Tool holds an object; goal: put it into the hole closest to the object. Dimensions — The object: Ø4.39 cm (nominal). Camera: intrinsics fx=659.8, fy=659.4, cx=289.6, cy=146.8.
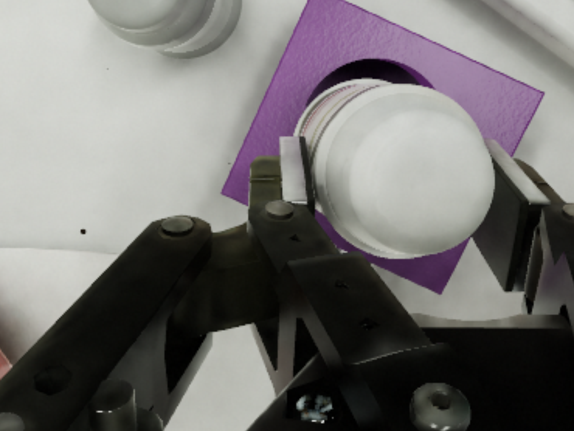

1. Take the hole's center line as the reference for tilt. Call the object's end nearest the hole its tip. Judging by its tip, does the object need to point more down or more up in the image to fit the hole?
up
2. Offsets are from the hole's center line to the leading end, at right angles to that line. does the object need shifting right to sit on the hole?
yes
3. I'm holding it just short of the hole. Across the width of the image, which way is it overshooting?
To the left.
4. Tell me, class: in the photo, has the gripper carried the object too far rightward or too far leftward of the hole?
It has carried it too far leftward.
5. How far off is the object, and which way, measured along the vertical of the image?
5.5 mm toward the bottom
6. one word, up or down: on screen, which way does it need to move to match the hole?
up
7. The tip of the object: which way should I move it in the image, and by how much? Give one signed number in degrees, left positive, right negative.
-6°
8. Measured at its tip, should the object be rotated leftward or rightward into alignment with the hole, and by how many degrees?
Rightward, 6°
